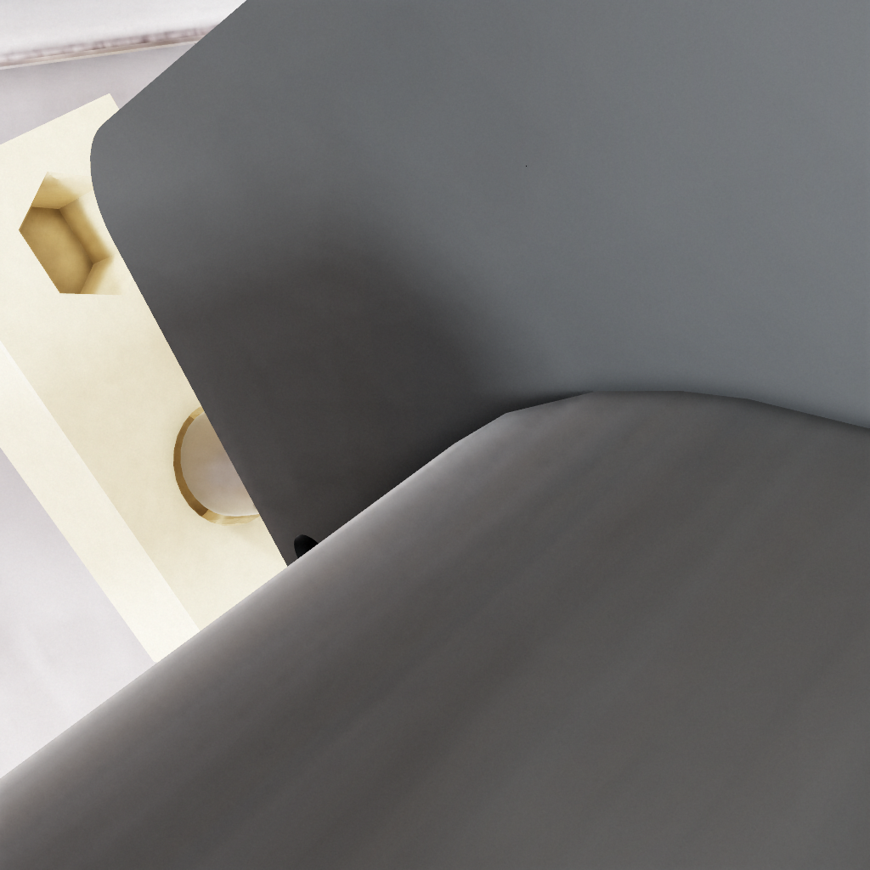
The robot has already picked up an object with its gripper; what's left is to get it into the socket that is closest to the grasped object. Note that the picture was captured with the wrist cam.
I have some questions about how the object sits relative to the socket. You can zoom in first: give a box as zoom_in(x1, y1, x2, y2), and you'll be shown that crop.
zoom_in(90, 310, 330, 550)
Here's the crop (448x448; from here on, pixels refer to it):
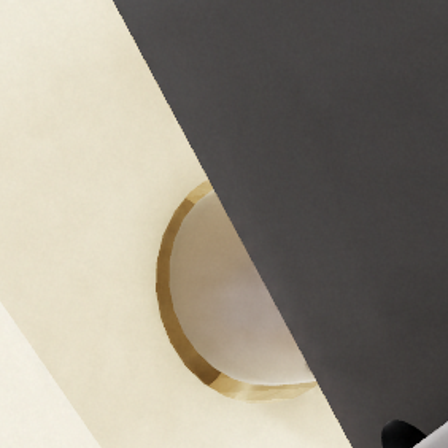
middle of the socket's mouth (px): (262,284)
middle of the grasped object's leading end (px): (257,282)
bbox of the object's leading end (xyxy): [163, 180, 344, 386]
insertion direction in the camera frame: [-0.69, 0.09, 0.72]
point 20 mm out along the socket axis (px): (354,272)
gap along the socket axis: 1.5 mm
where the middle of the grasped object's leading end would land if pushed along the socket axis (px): (250,283)

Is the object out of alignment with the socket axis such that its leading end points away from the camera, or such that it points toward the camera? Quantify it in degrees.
1° away

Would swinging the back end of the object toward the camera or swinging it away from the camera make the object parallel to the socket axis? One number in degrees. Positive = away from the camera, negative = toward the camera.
1

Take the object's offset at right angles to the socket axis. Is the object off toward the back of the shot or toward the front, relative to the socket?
Toward the front

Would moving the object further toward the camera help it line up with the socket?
No

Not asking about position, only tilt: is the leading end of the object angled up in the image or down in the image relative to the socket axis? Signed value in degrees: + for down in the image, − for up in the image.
3
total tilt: 3°
